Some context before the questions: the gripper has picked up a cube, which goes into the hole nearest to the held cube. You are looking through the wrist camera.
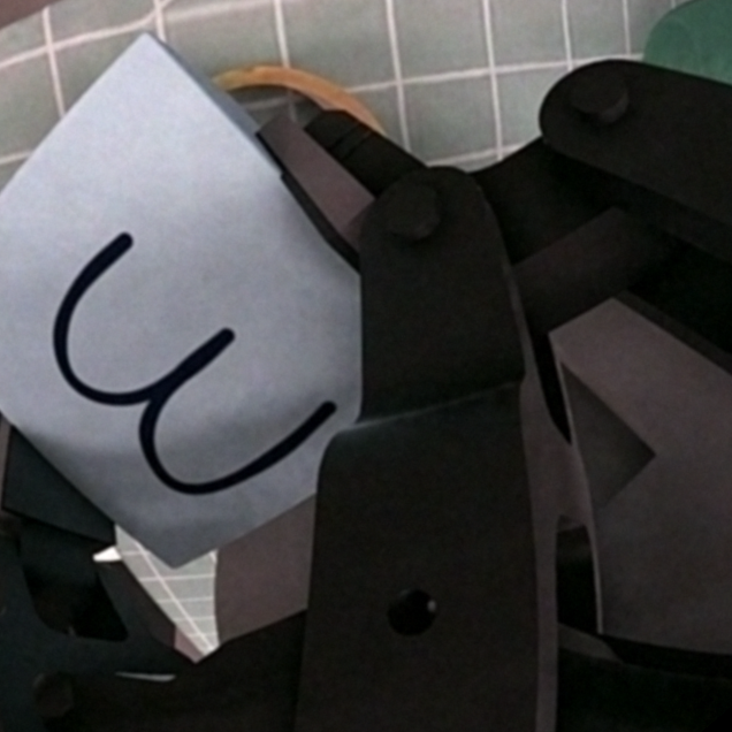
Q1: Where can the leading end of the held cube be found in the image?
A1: [308, 401]
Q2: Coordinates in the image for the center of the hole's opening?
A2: [445, 448]
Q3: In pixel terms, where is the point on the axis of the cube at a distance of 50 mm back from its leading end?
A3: [151, 239]
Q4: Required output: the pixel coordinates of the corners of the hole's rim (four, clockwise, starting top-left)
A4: [312, 434], [482, 277], [666, 444], [368, 658]
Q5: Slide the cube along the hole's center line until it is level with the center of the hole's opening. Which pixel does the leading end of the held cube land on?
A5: [377, 445]
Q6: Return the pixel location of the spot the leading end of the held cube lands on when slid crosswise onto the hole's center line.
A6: [375, 401]
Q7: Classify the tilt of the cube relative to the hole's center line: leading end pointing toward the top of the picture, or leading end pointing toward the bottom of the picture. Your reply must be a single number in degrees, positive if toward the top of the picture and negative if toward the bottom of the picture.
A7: -9
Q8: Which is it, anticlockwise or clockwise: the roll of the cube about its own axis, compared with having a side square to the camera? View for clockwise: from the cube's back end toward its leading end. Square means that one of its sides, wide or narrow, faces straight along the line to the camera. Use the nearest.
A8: clockwise
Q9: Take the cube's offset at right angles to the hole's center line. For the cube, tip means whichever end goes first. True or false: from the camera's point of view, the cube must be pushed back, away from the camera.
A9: False
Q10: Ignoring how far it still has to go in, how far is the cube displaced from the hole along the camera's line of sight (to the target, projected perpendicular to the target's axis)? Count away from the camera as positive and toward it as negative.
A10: +20 mm
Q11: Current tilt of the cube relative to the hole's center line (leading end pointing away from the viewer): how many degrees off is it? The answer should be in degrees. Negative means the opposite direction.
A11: -12
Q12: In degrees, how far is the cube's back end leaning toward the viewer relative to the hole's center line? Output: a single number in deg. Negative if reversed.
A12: -12
